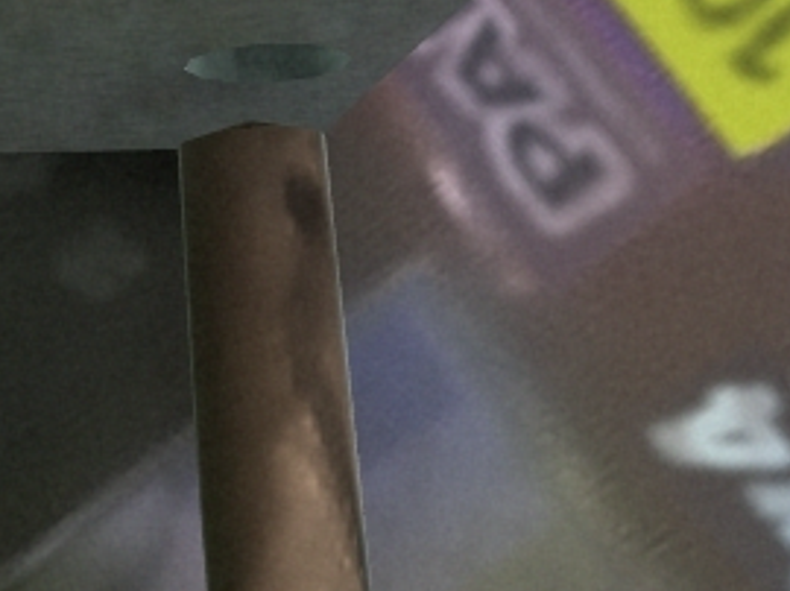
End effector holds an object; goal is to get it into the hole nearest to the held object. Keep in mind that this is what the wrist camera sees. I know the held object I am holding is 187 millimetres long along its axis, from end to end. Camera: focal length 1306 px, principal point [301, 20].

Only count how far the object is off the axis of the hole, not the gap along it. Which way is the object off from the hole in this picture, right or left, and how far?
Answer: Left, 2 mm
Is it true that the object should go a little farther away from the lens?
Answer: No
